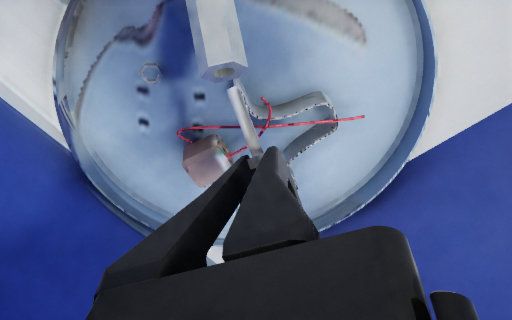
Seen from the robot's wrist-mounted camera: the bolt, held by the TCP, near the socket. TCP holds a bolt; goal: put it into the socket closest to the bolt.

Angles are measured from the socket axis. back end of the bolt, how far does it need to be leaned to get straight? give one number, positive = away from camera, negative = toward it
-13°
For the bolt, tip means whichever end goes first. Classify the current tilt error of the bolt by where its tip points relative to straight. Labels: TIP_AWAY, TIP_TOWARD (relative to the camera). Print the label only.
TIP_TOWARD
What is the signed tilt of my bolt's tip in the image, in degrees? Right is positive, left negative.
-9°
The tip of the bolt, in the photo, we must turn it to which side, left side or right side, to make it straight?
right
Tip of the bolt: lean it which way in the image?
Right
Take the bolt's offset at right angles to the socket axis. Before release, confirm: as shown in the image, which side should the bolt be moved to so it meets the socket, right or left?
Left
